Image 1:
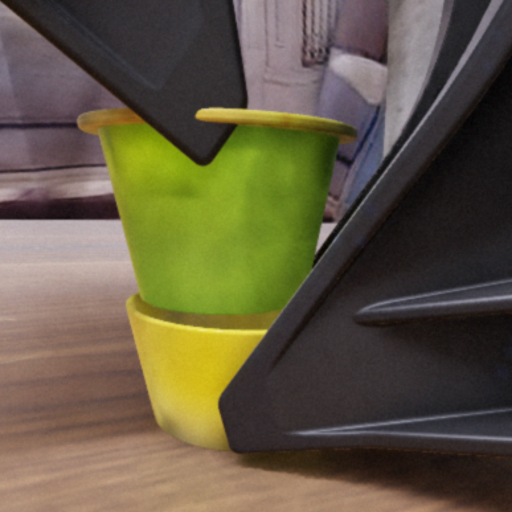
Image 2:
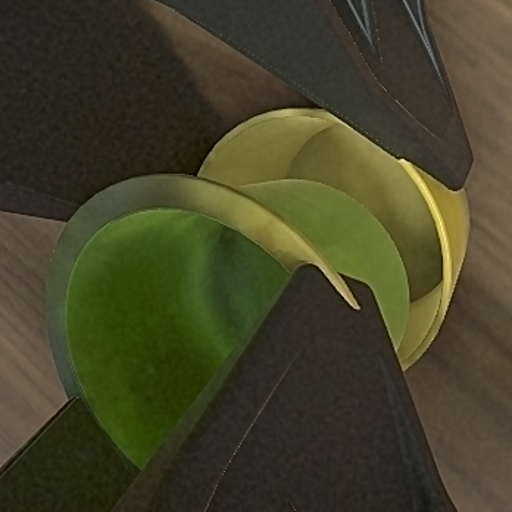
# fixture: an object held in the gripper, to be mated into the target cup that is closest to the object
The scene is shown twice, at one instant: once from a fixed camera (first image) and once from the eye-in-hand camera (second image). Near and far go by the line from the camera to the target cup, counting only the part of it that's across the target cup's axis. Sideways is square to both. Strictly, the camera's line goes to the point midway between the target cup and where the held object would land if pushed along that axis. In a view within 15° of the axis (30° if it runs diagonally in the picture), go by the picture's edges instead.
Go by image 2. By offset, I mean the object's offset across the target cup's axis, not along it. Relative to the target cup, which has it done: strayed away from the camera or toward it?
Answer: away
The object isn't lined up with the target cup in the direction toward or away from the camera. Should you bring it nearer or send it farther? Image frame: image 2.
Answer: Nearer
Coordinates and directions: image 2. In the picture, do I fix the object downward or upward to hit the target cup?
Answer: Fix it upward in the picture.
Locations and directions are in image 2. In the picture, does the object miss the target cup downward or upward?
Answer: It misses downward in the picture.
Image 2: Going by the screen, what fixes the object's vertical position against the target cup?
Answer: Bring it higher
